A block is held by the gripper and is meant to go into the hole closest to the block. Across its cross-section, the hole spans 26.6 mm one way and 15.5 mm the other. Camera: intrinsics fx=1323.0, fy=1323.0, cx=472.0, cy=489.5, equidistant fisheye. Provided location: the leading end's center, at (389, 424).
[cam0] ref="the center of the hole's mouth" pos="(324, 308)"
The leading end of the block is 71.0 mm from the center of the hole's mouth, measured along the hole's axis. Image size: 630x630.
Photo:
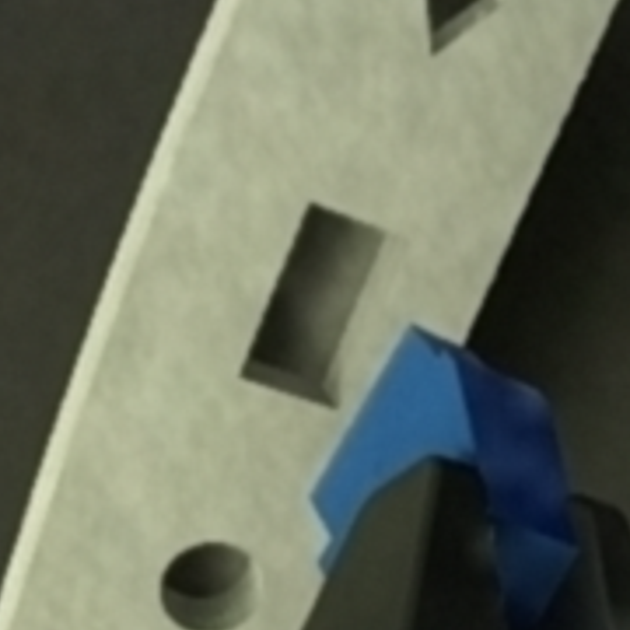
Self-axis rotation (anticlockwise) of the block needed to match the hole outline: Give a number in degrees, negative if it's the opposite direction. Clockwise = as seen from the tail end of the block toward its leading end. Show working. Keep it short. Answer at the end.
Across its leading end, its midline runs from (339, 509) to (441, 337)
Matched to the hole, that would run from (348, 512) to (432, 333)
So it's rolled about 6° clockwise
Answer: 6

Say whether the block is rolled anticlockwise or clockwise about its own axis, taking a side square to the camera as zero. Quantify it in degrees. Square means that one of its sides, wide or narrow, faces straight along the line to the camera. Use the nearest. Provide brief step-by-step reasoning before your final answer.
Across its leading end, its midline runs from (339, 509) to (441, 337)
Square to the camera, that would run from (304, 485) to (473, 365)
So it's rolled about 28° anticlockwise
Answer: anticlockwise, 28°

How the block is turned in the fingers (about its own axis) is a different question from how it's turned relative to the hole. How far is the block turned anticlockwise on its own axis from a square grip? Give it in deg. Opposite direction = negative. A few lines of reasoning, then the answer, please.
Across its leading end, its midline runs from (339, 509) to (441, 337)
Square in the fingers, that would run from (346, 511) to (433, 334)
So it's rolled about 5° clockwise
Answer: -5

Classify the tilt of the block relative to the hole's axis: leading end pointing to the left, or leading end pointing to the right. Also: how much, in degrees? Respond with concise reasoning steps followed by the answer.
Leading end at (389, 424)
20 mm back along its center line: (474, 545)
If it were straight, that would be at (452, 519)
The difference has a component of 22.8 px to the right
At about 13.13 px/mm, that's 22.8 / 13.13 = 1.7 mm
Its tail end leans asin(1.7 / 20) = 5° that way, so its leading end points to the left
Answer: left, 5°

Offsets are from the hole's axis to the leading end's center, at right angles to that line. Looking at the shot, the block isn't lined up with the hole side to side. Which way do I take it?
Right

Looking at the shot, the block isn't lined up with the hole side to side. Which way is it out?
Left

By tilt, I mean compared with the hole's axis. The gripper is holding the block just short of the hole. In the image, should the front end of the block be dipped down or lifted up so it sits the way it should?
down

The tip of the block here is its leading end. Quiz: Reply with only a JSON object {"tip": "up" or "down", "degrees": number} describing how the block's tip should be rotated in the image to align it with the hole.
{"tip": "down", "degrees": 7}

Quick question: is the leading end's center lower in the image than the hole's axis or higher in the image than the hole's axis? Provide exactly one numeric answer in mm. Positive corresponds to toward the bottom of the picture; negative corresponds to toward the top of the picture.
-9.6
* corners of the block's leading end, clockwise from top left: (410, 322), (471, 351), (369, 520), (308, 498)
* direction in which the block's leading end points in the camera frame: [-0.37, -0.49, 0.79]
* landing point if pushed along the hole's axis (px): (268, 245)
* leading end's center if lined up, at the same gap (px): (470, 515)
